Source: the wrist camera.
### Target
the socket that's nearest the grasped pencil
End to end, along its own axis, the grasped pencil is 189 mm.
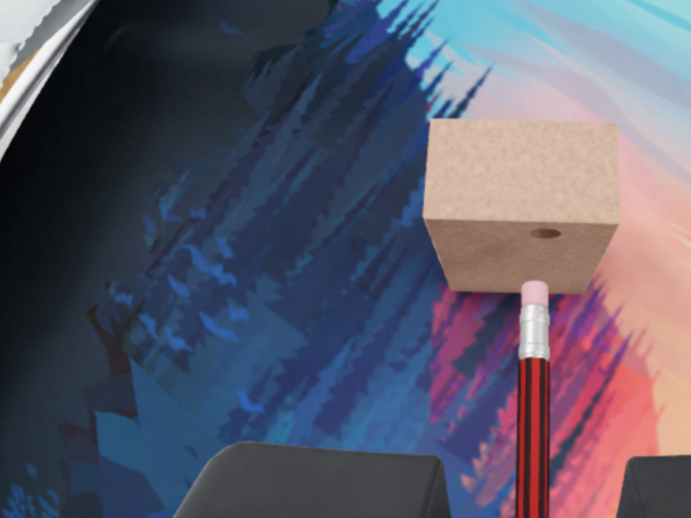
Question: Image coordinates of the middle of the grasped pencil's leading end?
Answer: (534, 284)
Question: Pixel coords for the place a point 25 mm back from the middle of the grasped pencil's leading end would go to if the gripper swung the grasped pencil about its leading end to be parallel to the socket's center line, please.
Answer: (533, 374)
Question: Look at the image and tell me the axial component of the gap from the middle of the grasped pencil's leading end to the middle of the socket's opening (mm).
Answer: 15.4
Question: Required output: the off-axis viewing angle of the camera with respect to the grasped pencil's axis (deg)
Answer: 67
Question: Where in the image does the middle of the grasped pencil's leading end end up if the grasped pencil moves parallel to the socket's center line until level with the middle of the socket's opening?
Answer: (535, 231)
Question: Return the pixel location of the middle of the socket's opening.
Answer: (544, 233)
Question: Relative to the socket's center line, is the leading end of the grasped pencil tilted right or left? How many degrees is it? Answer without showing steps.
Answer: 0°
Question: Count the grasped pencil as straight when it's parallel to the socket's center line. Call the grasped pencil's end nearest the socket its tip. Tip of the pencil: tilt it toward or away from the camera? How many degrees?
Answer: Toward, 9°
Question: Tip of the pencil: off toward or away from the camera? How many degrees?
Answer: Away, 9°
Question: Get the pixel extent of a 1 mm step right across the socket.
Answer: 3.5
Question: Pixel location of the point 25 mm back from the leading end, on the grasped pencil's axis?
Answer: (534, 372)
